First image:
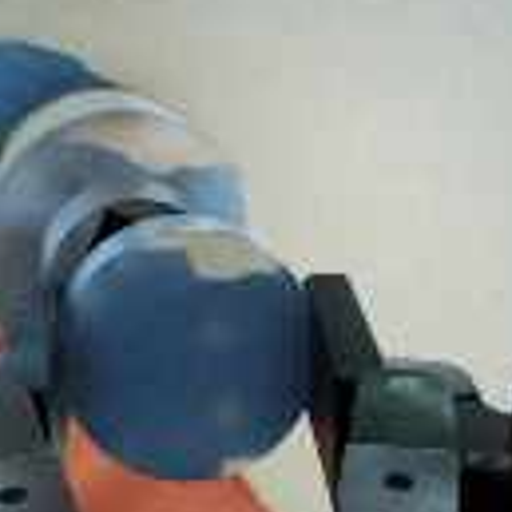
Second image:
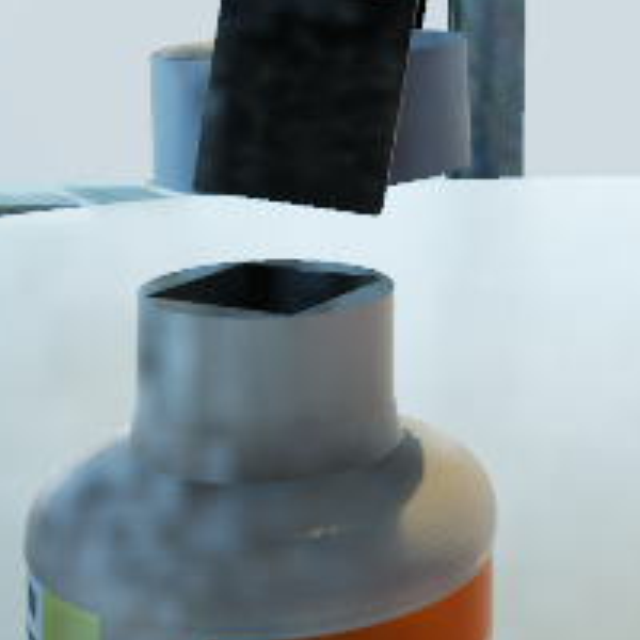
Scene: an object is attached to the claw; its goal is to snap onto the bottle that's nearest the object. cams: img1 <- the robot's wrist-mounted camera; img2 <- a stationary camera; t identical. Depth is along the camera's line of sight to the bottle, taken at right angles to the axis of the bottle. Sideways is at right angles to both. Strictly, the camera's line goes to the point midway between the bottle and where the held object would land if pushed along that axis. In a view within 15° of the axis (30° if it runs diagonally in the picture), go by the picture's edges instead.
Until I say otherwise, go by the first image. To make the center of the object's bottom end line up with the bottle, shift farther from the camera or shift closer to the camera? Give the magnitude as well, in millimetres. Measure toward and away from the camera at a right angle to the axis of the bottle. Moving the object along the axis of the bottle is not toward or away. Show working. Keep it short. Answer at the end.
The first image: leading end at (179, 335), bottle at (138, 287)
The second image: leading end at (314, 167), bottle at (266, 286)
Let g be the gap along the axis, d the offset away from the first image's camera, and s the offset to the right in the first image
s ≈ 3.1 mm
In the first image it looks 9.7 mm out along the axis: 0.25 g + 0.97 d - 0.03 s = 9.7
In the second image it looks 14.2 mm out along the axis: 0.97 g + 0.05 d + 0.22 s = 14.2
Solving: g = 13.6 mm, d = 6.6 mm
Final answer: closer, 6.6 mm

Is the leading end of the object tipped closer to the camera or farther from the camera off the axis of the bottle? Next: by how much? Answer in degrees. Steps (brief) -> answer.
Leading end at (179, 335)
10 mm back along its center line: (187, 349)
If it were straight, that would be at (187, 352)
The difference has a component of 2.9 px closer to the camera
At about 6.17 px/mm, that's 2.9 / 6.17 = 0.5 mm
Its tail end leans asin(0.5 / 10) = 3° that way, so its leading end points farther from the camera
Final answer: farther, 3°

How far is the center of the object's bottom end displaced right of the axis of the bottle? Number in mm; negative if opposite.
3.1

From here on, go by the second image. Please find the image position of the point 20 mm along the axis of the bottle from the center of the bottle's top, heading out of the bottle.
(268, 121)

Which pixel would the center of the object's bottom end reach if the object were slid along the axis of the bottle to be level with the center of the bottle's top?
(313, 276)

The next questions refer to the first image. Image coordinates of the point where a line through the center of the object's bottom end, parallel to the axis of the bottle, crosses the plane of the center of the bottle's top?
(169, 314)
